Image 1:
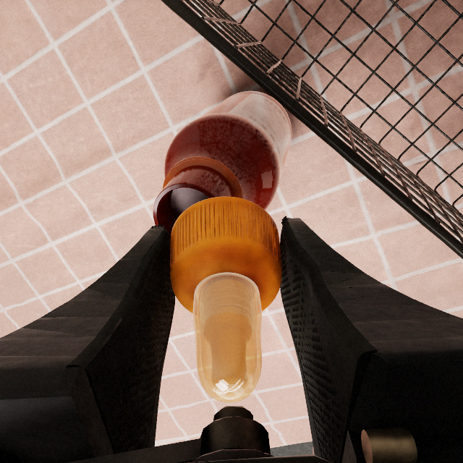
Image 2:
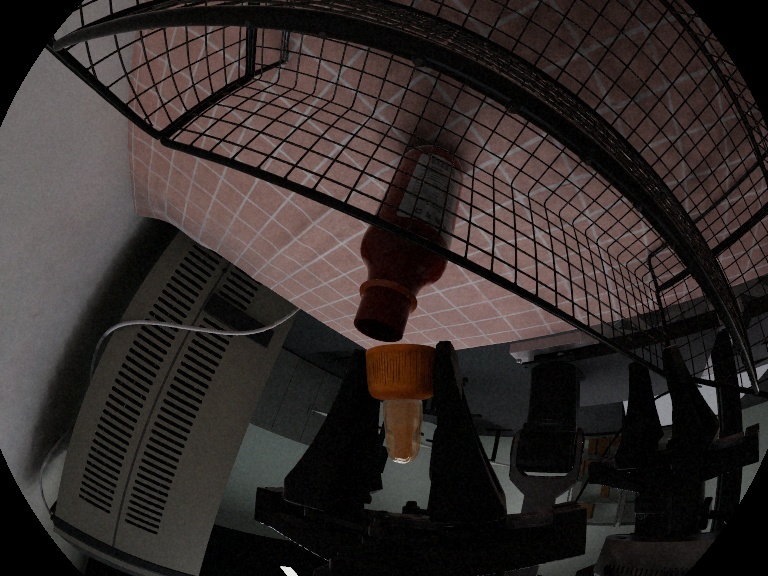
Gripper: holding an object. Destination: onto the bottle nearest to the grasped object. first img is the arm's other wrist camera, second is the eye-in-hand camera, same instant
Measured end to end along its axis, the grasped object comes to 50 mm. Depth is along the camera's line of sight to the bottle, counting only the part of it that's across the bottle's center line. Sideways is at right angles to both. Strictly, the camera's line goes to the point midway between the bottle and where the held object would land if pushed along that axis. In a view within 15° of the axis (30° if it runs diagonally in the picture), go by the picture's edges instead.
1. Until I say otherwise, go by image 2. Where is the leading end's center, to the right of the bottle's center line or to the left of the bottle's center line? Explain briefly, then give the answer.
Leading end at [401, 352], bottle at [377, 330]
Gap along the axis ≈ 8.3 mm
Pushed straight on, it lands at [406, 336]
Its miss has a component of 29.2 px to the right
Scale that way ≈ 2.14 px/mm
Offset = 29.2 / 2.14 = 13.6 mm
So: right
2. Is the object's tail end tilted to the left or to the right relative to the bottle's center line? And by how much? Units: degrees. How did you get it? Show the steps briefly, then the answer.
Leading end at [401, 352]
30 mm back along its center line: [402, 419]
If it were straight, that would be at [383, 416]
The difference has a component of 19.8 px to the right
At about 2.36 px/mm, that's 19.8 / 2.36 = 8.4 mm
Its tail end leans asin(8.4 / 30) = 16° that way, so its leading end points to the left
So: 16° right
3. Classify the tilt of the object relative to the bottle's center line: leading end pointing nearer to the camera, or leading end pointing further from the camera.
nearer
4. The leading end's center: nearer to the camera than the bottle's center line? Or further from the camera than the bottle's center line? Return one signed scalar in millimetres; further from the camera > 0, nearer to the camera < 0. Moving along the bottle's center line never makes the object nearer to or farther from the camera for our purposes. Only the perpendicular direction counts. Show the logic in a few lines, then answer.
Image 2: leading end at [401, 352], bottle at [377, 330]
Image 1: leading end at [224, 240], bottle at [187, 218]
Let g be the gap along the axis, d the offset away from image 2's camera, and s the offset to the right in image 2
s ≈ 13.7 mm
In image 2 it looks 5.8 mm out along the axis: 0.92 g + 0.39 d - 0.02 s = 5.8
In image 1 it looks -1.0 mm out along the axis: 0.5 g + 0.85 d - 0.14 s = -1.0
Solving: g = 8.2 mm, d = -3.7 mm
So: -3.7
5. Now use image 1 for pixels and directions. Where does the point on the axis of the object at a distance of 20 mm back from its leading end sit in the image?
[225, 289]
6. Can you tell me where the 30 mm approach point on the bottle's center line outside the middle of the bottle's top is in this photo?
[154, 266]
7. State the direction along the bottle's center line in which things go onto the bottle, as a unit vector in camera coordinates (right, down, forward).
[0.19, -0.44, 0.88]
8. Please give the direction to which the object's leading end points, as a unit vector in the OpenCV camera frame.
[-0.02, -0.62, 0.78]
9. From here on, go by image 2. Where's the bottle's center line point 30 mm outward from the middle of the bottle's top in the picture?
[357, 390]
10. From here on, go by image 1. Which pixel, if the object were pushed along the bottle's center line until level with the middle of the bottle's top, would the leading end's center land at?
[230, 228]
